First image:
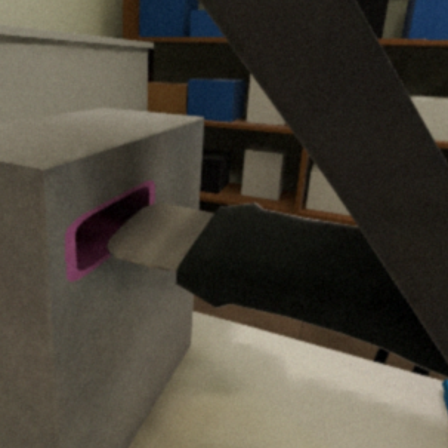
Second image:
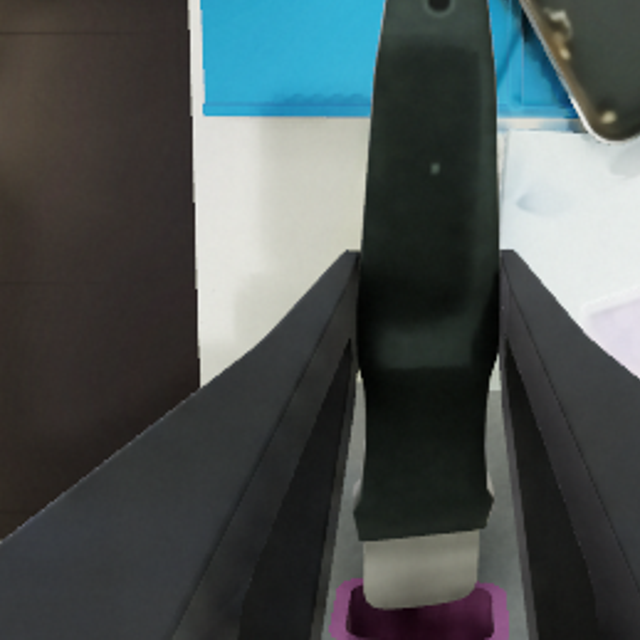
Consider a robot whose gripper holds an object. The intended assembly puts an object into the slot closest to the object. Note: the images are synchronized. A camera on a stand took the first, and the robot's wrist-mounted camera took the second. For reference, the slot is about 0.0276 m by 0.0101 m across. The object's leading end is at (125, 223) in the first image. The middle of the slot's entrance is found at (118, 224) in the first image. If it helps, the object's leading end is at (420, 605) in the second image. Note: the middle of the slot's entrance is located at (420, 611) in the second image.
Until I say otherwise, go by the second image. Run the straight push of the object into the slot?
Not yet. Roll the object 8° clockwise, as seen from its tail end. Then slide it straight in.
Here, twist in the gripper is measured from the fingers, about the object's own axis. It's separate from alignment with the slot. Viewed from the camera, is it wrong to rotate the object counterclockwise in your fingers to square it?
Yes
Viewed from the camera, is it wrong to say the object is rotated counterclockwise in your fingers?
No
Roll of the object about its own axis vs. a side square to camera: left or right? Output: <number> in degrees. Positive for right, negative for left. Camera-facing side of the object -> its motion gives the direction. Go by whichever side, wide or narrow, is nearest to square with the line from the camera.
6
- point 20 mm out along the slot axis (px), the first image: (211, 244)
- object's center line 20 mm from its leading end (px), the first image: (220, 245)
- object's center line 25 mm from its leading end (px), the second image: (424, 483)
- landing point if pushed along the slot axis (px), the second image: (420, 613)
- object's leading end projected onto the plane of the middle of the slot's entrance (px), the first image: (118, 222)
